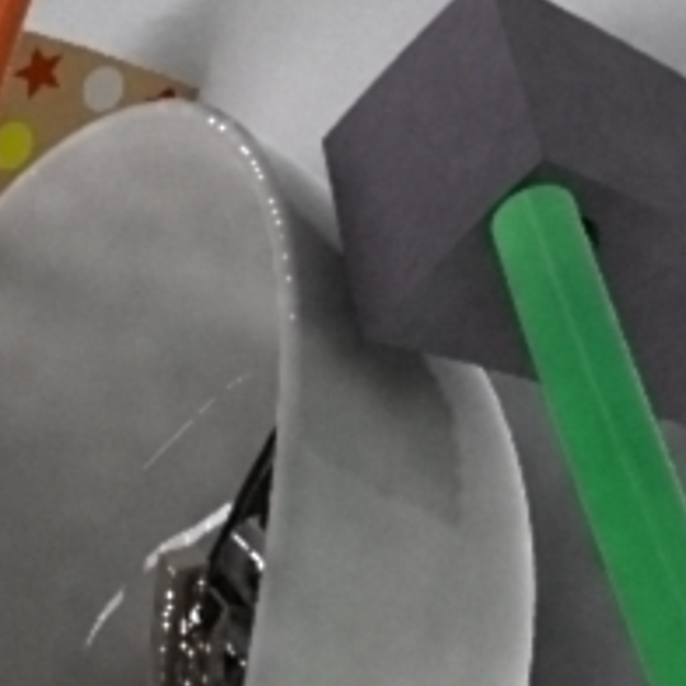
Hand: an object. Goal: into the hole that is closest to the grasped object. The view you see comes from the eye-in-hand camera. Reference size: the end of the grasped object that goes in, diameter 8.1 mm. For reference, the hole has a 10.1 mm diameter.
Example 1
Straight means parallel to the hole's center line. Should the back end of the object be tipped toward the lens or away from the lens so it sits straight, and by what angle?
Away from the lens, 2°

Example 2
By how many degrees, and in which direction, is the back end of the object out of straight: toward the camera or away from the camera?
2°, toward the camera

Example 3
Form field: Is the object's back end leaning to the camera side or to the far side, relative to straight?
The back end leans 2° to the camera side.

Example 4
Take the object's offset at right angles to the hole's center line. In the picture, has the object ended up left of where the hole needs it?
Yes

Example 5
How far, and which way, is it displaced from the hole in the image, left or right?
0.7 mm left

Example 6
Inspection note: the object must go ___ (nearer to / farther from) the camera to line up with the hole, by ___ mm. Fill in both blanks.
Farther from, 8.6 mm

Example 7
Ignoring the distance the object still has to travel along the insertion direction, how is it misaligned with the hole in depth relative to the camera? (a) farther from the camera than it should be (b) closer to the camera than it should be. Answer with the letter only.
b

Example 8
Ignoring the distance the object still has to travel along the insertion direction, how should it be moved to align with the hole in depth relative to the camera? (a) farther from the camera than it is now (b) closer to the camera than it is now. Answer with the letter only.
a
